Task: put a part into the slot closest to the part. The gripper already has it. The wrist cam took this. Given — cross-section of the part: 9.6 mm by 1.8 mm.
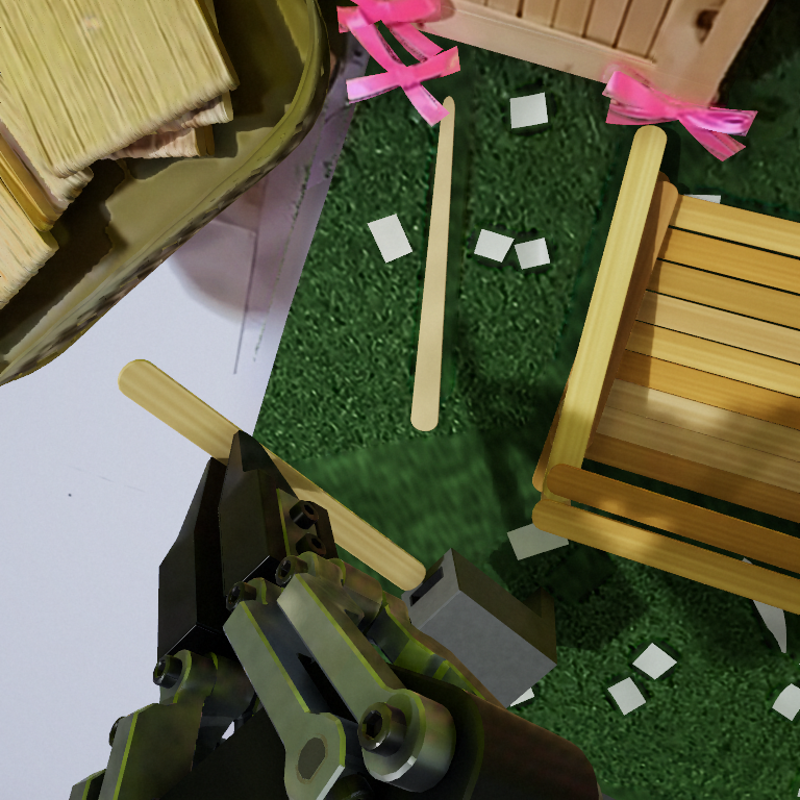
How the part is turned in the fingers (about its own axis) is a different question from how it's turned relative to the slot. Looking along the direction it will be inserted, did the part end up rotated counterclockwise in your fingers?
Yes
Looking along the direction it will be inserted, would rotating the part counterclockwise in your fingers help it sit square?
No
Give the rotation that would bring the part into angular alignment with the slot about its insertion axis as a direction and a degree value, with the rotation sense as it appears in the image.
clockwise 13 deg
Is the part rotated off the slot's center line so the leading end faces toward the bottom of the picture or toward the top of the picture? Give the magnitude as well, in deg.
Up, 1°
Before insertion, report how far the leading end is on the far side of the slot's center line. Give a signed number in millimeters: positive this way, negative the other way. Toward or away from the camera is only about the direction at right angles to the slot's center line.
0.3
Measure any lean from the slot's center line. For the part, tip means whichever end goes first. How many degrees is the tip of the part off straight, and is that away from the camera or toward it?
16°, away from the camera
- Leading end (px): (419, 581)
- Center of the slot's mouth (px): (426, 586)
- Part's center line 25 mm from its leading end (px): (365, 543)
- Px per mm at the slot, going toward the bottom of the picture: 3.3
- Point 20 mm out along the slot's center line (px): (377, 549)
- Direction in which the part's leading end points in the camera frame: [0.63, 0.57, 0.53]
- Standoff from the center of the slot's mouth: 2.5 mm
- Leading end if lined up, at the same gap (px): (420, 582)
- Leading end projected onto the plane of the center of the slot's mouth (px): (425, 586)
